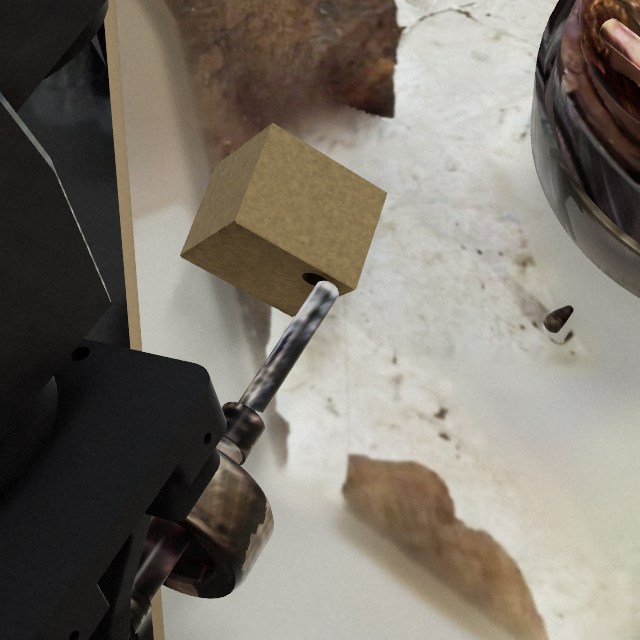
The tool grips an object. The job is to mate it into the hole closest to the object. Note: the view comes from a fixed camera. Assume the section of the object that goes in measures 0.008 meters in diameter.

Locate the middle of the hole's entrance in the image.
(315, 279)
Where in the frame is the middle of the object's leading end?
(328, 288)
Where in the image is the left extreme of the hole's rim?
(302, 275)
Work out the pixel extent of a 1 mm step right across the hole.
3.1
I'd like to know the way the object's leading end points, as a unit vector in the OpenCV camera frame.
[0.43, -0.67, 0.60]
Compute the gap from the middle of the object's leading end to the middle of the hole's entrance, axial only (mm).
3.3 mm
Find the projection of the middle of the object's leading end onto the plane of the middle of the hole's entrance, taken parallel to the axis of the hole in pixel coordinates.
(331, 279)
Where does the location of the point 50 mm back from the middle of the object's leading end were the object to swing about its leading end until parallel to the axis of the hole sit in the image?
(280, 432)
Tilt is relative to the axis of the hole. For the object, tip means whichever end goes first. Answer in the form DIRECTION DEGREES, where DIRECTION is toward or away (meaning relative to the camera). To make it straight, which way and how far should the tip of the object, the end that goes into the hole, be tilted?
toward 15
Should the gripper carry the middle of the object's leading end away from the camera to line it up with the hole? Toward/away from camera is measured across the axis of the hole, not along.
Yes
